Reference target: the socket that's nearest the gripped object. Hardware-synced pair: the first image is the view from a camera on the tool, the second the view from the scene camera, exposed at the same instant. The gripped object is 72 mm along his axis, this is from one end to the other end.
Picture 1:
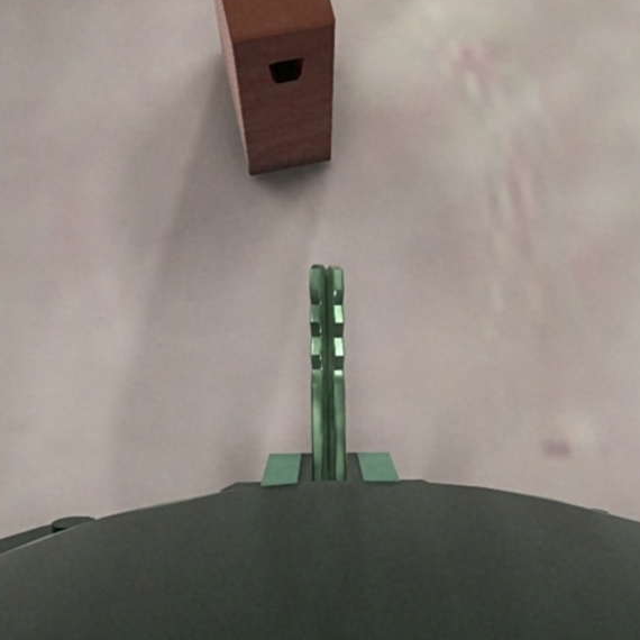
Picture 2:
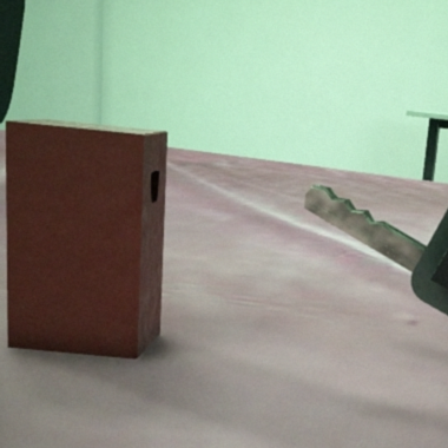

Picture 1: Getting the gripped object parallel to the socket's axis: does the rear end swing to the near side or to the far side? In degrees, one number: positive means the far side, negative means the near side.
-22.5
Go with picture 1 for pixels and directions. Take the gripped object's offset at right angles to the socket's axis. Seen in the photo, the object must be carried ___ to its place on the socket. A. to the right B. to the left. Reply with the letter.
A
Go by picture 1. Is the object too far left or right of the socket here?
left
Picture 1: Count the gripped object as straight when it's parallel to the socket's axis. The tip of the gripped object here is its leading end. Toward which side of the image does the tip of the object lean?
Right
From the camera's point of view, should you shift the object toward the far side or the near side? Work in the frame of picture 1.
The far side
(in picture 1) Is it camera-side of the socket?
Yes.
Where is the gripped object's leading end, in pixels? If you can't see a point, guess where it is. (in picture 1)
[326, 264]
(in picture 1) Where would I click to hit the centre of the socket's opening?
[286, 71]
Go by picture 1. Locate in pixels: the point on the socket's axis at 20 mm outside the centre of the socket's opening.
[312, 180]
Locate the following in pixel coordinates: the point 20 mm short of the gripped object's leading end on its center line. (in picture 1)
[327, 393]
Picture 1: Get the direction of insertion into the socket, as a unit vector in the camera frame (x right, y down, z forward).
[-0.23, -0.93, 0.30]
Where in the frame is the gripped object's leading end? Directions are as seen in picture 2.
[307, 193]
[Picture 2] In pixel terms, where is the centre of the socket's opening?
[154, 186]
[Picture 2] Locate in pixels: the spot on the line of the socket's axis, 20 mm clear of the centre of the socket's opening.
[242, 195]
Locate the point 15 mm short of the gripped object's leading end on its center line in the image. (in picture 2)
[364, 227]
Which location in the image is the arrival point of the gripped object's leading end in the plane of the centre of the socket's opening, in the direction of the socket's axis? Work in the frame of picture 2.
[153, 178]
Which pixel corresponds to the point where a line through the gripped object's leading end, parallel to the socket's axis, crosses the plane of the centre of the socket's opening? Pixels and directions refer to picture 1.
[279, 66]
